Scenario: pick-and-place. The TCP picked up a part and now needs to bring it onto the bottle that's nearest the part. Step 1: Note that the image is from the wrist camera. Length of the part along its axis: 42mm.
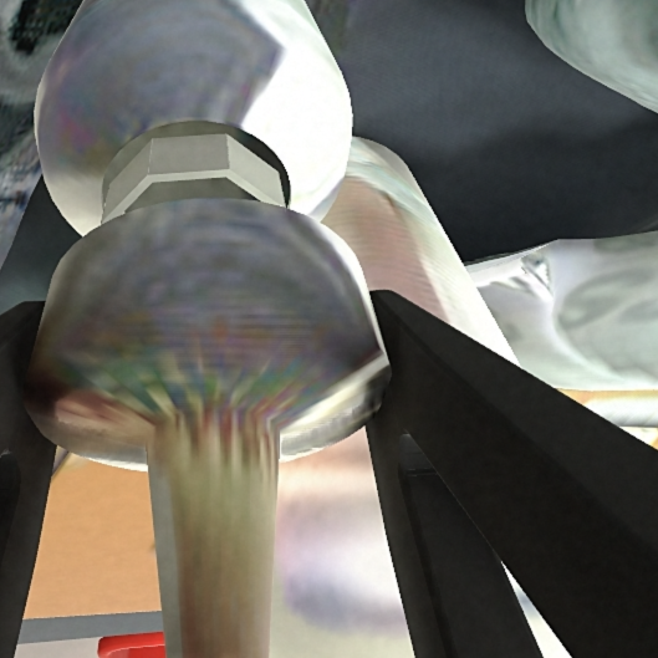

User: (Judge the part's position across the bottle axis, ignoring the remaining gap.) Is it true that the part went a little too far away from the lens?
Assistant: No
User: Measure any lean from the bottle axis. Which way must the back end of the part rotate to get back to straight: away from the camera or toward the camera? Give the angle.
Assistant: Toward the camera, 5°
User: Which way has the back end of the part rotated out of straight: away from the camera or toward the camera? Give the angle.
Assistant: Away from the camera, 5°
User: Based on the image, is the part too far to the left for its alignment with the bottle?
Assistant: No
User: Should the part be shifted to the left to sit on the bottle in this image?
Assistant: Yes
